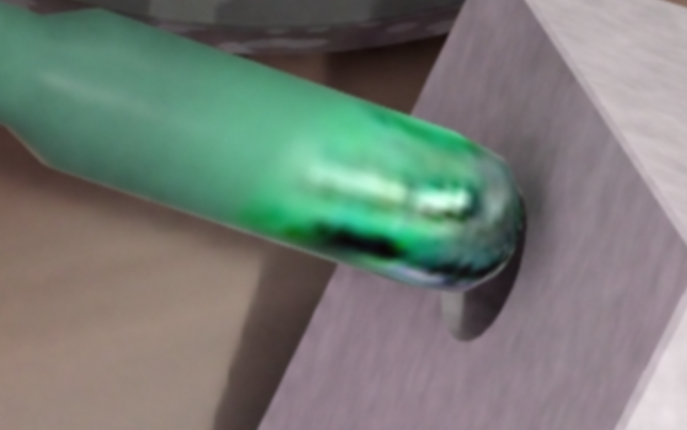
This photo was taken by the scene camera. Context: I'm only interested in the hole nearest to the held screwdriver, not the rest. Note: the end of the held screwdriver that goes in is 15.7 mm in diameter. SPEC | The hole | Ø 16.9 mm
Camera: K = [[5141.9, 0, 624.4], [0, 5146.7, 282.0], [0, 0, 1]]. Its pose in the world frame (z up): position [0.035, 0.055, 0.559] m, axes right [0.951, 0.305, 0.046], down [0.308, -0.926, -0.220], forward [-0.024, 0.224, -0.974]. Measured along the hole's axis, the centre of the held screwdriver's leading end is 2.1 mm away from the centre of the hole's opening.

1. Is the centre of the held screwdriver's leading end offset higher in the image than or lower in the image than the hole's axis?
higher
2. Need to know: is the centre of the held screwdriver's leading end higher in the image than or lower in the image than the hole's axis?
higher
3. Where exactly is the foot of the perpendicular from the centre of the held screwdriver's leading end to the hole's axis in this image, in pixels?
(465, 254)
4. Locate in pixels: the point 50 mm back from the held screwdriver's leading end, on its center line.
(48, 81)
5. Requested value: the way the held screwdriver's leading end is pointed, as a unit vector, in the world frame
[0.86, 0.11, -0.50]
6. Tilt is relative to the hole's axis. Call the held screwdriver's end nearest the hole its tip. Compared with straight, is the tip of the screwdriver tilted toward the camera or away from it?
The tip is tilted 2.8° away from the camera.
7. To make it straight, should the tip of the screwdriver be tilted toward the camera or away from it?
The tip should be tilted 2.8° toward the camera.
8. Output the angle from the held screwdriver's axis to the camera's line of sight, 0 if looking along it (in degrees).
61.8 degrees
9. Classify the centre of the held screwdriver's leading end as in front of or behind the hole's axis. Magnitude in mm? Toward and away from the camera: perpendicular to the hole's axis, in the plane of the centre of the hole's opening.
in front, 5 mm
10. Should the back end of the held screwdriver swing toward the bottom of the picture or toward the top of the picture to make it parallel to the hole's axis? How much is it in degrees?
down, 1.4 degrees
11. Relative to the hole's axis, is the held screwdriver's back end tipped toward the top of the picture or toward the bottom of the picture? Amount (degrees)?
up, 1.4 degrees
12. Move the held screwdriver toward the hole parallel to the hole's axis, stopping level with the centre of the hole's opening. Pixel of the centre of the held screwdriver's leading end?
(514, 236)
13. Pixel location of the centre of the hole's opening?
(483, 259)
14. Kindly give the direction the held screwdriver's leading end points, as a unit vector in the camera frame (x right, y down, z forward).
[0.82, 0.27, 0.50]
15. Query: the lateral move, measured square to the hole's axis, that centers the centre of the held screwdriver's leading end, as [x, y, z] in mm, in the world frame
[-2.4, -2.0, -5.2]
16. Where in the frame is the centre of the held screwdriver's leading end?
(496, 230)
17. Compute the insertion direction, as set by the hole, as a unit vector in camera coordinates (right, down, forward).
[0.85, 0.26, 0.45]
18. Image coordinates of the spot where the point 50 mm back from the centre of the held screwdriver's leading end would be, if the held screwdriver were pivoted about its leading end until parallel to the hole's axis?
(35, 90)
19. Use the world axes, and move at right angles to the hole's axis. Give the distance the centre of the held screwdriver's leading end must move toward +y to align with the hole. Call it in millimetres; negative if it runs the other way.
-2
